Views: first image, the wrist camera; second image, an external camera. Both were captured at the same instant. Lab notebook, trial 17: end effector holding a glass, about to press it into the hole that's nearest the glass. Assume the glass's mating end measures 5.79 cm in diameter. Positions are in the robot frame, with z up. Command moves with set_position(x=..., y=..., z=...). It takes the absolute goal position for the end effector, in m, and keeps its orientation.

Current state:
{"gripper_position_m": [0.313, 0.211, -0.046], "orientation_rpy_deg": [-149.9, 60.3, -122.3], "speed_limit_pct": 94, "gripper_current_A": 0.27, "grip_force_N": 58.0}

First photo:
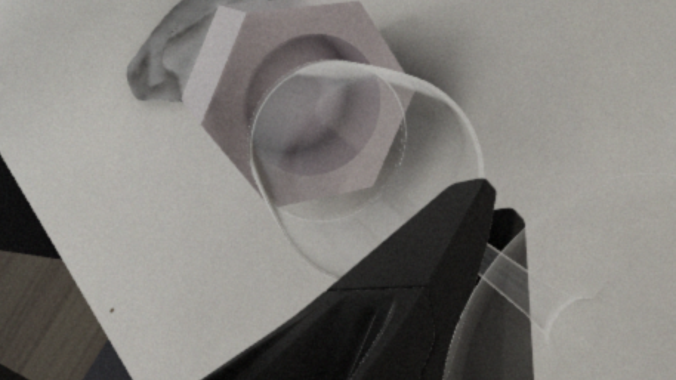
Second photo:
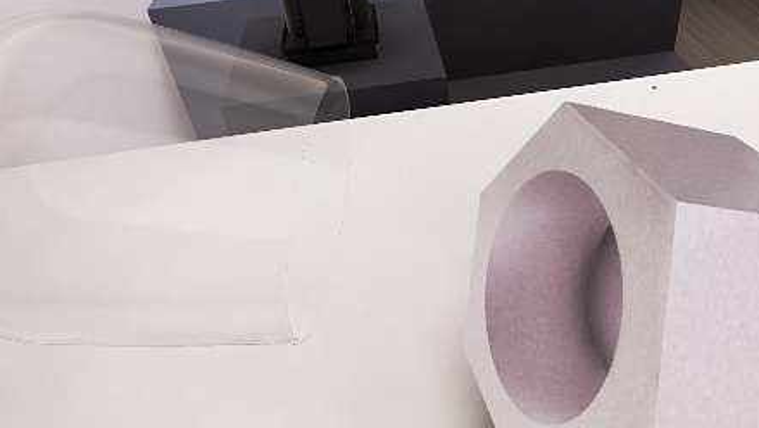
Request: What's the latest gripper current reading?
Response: 0.27 A
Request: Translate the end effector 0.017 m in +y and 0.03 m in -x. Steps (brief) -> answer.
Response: Now at [0.313, 0.211, -0.046]
Move by [-0.030, 0.017, 0.000]
x: 0.313 - 0.030 = 0.283
y: 0.211 + 0.017 = 0.228
z: -0.046 + 0.000 = -0.046
So: set_position(x=0.283, y=0.228, z=-0.046)
